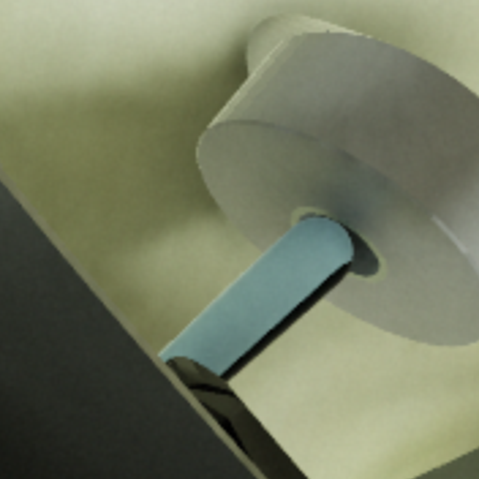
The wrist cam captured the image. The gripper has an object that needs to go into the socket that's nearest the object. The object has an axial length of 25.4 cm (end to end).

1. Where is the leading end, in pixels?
(341, 231)
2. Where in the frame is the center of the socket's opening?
(338, 245)
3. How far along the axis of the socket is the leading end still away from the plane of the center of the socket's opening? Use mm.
1.1 mm
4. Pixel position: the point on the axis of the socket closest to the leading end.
(335, 250)
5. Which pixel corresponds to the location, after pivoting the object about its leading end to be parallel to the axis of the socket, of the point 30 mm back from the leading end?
(250, 363)
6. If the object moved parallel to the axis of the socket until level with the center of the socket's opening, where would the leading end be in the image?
(344, 226)
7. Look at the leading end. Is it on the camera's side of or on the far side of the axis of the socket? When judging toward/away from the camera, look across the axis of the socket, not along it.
Camera's side
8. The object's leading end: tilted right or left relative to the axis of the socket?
Right
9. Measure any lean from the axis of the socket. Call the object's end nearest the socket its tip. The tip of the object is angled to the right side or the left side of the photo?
It is angled to the right side.
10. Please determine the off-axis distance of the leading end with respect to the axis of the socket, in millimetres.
9.7 mm
